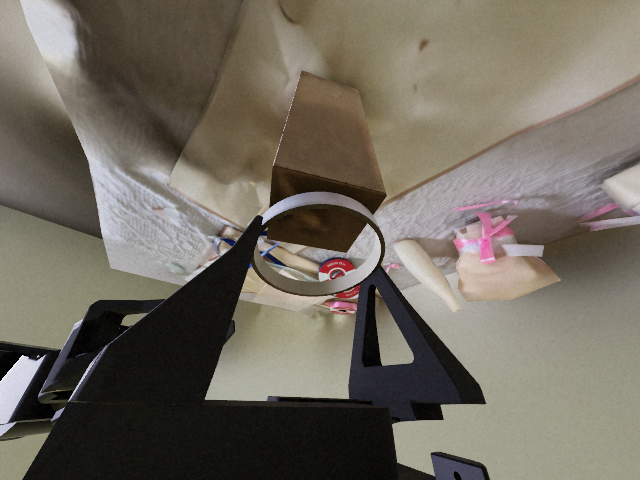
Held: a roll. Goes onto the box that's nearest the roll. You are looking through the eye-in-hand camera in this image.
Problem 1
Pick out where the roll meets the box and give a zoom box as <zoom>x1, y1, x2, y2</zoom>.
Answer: <zoom>240, 130, 440, 330</zoom>
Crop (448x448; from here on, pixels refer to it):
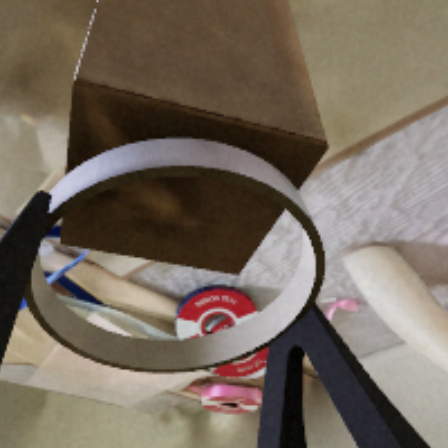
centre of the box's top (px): [175, 202]
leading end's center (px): [173, 263]
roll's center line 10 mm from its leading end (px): [175, 289]
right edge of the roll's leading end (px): [308, 261]
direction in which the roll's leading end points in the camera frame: [-0.06, -0.68, 0.73]
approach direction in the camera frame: [0.03, -0.80, 0.60]
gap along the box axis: 13 mm
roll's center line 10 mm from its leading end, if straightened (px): [172, 293]
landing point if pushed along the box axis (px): [174, 228]
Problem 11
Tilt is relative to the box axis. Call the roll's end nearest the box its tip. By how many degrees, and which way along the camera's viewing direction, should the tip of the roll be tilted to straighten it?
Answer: 11° toward the camera
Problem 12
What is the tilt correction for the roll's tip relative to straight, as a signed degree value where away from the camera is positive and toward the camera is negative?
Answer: -11°
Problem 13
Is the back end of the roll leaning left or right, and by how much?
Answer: Right, 5°
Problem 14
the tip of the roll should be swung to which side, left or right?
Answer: right
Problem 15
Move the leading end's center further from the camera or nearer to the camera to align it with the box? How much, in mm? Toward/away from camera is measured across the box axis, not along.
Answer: 11 mm nearer
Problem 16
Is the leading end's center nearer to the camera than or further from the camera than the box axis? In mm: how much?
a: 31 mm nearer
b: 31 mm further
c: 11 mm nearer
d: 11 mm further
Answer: d
